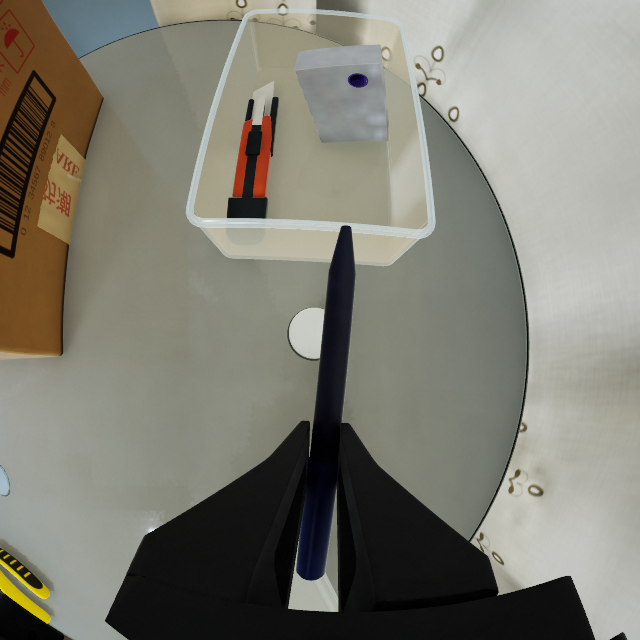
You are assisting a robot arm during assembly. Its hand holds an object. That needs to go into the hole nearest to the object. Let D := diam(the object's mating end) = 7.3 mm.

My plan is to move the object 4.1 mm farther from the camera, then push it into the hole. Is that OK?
Yes. It's already straight, so go ahead.
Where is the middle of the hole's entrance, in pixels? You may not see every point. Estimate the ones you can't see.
[357, 80]
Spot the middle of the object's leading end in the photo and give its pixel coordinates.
[346, 225]
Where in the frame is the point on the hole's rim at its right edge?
[366, 81]
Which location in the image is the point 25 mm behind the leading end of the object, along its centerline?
[340, 290]
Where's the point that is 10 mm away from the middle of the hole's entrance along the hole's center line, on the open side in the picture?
[357, 92]
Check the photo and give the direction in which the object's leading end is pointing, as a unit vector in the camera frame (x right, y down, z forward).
[0.10, -0.99, 0.12]
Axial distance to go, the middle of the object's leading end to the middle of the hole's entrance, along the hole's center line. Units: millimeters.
87.4 mm
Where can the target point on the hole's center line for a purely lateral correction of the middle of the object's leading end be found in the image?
[346, 229]
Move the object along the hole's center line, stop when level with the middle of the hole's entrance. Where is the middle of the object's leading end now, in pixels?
[358, 74]
